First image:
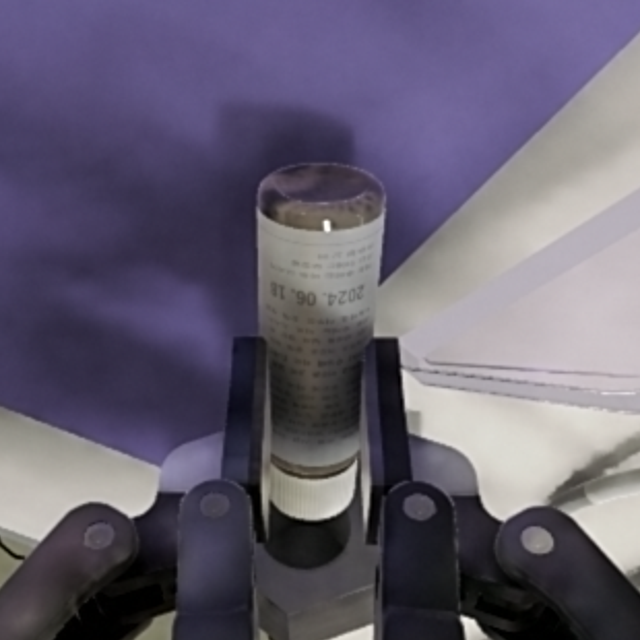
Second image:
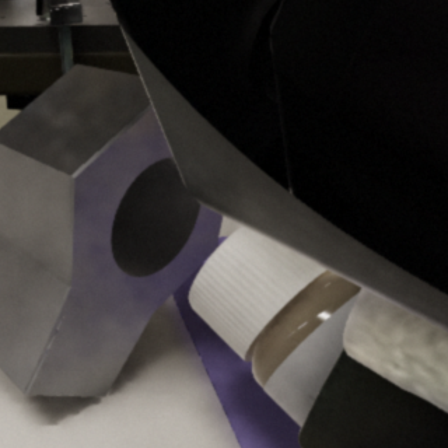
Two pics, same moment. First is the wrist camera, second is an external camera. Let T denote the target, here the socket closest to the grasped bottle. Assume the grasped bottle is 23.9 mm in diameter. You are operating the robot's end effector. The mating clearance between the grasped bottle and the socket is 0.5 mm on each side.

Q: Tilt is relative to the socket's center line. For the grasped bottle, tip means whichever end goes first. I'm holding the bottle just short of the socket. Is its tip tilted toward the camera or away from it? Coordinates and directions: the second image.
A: Toward the camera.
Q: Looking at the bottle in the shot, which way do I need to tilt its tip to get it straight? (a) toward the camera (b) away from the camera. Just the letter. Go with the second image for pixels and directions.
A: b
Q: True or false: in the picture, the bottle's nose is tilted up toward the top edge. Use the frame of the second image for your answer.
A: True
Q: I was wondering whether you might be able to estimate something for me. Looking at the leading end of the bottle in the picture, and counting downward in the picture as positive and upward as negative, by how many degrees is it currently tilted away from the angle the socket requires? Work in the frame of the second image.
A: -14°
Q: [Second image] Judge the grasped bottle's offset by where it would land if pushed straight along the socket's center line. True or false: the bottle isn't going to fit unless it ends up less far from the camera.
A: False
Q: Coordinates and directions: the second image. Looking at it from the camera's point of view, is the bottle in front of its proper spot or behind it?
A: front
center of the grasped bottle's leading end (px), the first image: (310, 490)
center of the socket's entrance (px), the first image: (304, 526)
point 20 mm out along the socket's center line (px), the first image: (303, 488)
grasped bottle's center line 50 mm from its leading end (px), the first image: (317, 314)
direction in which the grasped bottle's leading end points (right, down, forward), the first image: [0.00, 0.78, 0.63]
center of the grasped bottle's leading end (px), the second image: (233, 260)
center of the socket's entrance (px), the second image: (158, 220)
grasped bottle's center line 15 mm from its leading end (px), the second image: (303, 320)
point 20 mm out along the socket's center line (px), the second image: (241, 258)
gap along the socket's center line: 19.7 mm
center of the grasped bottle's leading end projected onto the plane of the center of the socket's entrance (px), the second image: (151, 222)
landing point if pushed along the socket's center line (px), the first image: (311, 527)
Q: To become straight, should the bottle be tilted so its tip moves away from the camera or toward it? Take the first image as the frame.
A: It should be tilted so its tip moves away from the camera.
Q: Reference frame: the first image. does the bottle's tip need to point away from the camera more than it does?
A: yes
